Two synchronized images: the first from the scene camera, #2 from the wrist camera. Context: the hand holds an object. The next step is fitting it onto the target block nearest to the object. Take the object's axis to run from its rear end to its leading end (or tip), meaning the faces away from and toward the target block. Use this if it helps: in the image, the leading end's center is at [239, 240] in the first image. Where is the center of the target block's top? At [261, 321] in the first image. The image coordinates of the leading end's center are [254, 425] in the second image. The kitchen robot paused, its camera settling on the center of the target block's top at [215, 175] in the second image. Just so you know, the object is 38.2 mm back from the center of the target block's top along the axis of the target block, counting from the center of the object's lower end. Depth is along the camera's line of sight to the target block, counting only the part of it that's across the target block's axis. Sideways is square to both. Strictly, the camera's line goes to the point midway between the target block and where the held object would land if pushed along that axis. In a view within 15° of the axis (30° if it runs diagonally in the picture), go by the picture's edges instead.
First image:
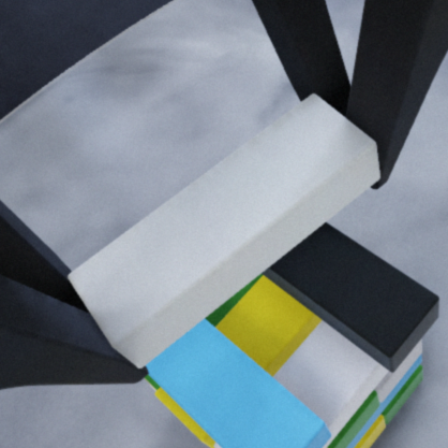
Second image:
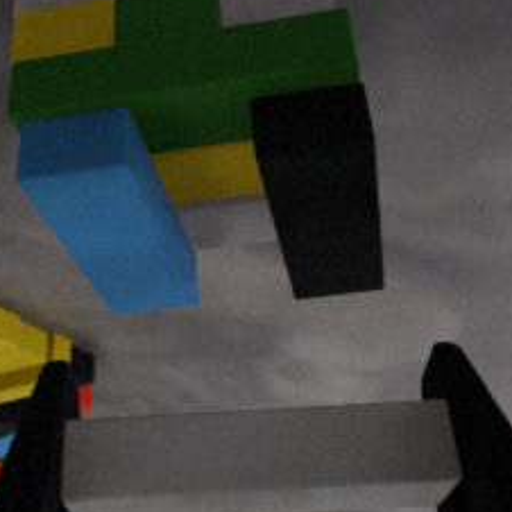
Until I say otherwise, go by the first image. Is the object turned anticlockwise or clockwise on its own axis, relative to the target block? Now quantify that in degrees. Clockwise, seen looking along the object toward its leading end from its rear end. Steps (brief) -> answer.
Across its leading end, its midline runs from [116, 335] to [351, 153]
Matched to the target block, that would run from [130, 351] to [335, 142]
So it's rolled about 9° clockwise
Answer: clockwise, 9°

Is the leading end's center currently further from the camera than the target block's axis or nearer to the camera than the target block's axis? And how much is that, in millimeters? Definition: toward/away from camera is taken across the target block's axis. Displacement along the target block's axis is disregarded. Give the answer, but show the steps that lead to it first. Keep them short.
The first image: leading end at [239, 240], target block at [261, 321]
The second image: leading end at [254, 425], target block at [215, 175]
Let g be the gap along the axis, d the offset away from the first image's camera, and s the offset to the right in the first image
s ≈ 4.0 mm
In the first image it looks 13.8 mm out along the axis: 0.45 g + 0.89 d - 0.03 s = 13.8
In the second image it looks 35.2 mm out along the axis: 0.86 g - 0.49 d + 0.1 s = 35.2
Solving: g = 38.3 mm, d = -3.7 mm
Answer: nearer, 3.7 mm

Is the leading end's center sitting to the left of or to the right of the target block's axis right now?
right
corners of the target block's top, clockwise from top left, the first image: [262, 273], [314, 314], [261, 374], [209, 328]
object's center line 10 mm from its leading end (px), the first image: [222, 208]
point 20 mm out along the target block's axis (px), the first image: [238, 282]
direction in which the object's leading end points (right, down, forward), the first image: [0.20, 0.51, 0.84]
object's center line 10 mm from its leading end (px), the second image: [260, 503]
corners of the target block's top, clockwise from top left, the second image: [150, 156], [262, 140], [275, 192], [172, 206]
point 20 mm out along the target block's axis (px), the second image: [222, 291]
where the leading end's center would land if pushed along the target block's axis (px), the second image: [235, 187]
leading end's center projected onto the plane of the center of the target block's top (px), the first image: [284, 325]
